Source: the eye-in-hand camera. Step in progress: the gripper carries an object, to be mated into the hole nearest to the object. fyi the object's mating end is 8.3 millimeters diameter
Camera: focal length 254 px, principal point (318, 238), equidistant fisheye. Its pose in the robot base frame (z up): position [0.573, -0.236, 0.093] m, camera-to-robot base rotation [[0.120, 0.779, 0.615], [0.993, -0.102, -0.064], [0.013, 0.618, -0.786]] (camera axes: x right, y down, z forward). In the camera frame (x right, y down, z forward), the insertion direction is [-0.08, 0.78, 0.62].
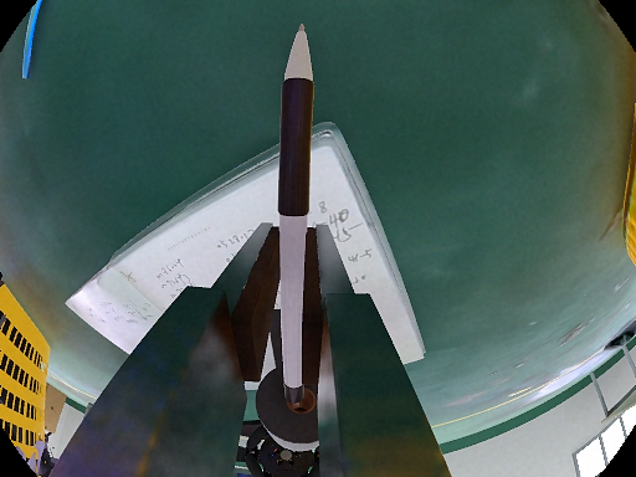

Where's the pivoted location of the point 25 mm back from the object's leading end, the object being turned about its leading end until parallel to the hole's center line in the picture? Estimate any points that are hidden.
(294, 379)
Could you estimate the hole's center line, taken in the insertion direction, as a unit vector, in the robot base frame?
[0.98, -0.19, 0.00]
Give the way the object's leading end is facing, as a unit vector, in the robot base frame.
[0.92, -0.16, 0.36]
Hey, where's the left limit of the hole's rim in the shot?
(288, 399)
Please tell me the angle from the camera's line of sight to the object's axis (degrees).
37.1
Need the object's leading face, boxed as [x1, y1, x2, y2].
[285, 390, 303, 404]
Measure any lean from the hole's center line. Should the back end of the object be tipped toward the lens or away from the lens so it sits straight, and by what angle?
Toward the lens, 21.2°
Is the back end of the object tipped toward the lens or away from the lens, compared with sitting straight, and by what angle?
Away from the lens, 21.2°
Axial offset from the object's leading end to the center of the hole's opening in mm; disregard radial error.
7 mm
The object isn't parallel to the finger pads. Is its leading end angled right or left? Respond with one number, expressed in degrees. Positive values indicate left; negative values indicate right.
0.0
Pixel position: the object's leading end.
(294, 397)
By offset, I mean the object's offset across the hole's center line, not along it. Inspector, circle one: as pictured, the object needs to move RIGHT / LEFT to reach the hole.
Right
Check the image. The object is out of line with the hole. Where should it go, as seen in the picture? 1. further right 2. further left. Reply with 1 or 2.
1
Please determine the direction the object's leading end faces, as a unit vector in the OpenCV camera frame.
[-0.04, 0.96, 0.29]
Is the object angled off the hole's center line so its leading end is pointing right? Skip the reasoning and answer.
Yes
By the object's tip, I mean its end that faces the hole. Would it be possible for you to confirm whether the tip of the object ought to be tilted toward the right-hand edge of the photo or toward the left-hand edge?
It ought to be tilted toward the left-hand edge.
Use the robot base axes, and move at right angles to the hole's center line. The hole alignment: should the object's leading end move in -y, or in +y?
+y
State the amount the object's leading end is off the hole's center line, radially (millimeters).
3
